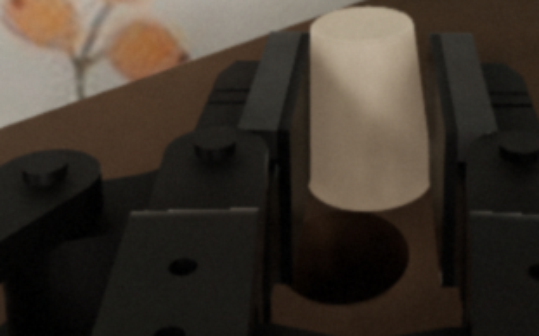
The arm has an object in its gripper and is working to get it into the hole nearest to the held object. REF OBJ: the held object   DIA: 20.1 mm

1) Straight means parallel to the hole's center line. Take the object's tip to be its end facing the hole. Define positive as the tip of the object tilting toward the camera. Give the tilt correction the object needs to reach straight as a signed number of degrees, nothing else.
-9
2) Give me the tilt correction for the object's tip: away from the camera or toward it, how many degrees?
Away from the camera, 9°
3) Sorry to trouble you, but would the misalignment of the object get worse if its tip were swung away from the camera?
No
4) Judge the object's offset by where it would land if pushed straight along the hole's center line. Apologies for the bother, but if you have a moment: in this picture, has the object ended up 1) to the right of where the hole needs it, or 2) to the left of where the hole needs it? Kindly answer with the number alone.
1
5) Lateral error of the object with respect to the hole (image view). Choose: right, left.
Right
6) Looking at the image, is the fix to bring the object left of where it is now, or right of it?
The fix is to bring it left.
